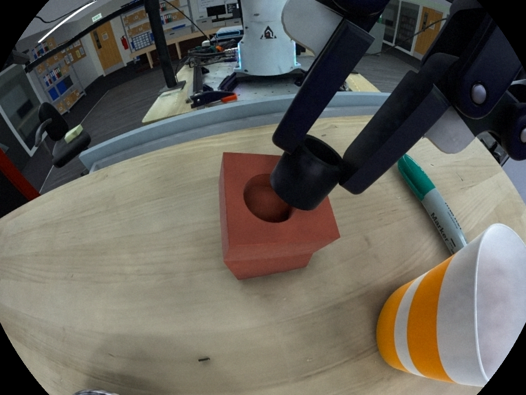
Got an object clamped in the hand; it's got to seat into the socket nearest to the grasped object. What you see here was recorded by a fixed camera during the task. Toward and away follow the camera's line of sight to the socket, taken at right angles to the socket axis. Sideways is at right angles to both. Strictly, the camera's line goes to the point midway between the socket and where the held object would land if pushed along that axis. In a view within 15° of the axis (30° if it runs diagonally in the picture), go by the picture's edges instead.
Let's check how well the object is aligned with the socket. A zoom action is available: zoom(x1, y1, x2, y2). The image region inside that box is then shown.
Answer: zoom(230, 140, 380, 290)
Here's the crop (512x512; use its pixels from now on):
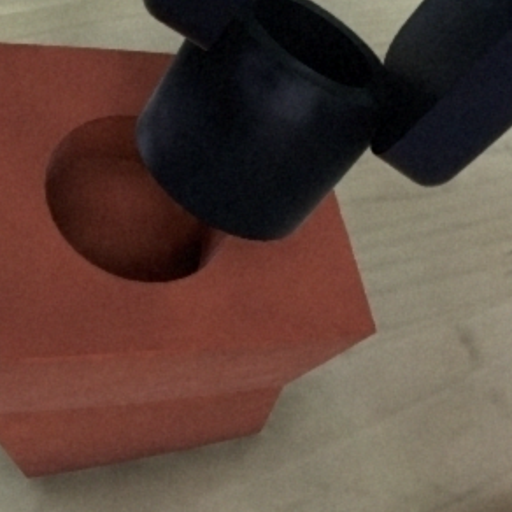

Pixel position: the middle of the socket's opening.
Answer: (141, 193)

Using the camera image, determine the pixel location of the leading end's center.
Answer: (224, 164)

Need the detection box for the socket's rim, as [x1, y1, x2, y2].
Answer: [45, 114, 231, 281]

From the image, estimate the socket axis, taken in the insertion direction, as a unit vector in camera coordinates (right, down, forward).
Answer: [-0.26, 0.49, 0.83]

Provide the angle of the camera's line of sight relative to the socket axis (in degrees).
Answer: 35 degrees

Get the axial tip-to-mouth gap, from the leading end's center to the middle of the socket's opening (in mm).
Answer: 13.8 mm

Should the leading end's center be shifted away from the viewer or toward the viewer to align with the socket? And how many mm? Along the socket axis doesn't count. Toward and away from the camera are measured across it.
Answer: Away, 0.8 mm

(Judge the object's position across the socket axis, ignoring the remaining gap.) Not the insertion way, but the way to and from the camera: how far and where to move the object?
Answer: 0.8 mm farther from the camera

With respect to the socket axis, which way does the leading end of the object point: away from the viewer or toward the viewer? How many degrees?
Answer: Toward, 16 degrees

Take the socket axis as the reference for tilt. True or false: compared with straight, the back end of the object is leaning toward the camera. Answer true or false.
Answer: false
